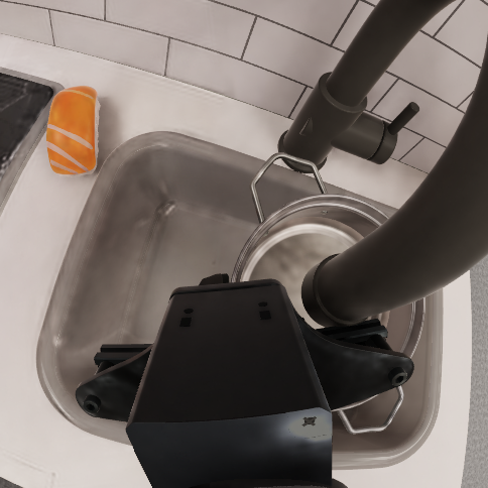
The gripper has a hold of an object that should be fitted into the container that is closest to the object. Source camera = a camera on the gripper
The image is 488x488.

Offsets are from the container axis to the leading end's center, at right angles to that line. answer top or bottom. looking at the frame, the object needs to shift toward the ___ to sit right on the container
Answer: top
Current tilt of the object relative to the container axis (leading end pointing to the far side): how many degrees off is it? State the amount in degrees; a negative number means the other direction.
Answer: 5
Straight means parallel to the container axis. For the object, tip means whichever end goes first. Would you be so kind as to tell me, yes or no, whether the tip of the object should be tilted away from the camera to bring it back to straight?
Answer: No
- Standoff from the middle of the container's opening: 18.5 mm
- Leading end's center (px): [313, 301]
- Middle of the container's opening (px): [281, 306]
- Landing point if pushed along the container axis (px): [300, 307]
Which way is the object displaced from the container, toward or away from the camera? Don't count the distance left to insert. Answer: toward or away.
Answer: away
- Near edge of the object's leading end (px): [239, 333]
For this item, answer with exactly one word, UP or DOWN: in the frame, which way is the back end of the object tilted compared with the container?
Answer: DOWN
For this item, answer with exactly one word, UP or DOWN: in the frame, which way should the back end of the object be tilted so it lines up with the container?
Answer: UP
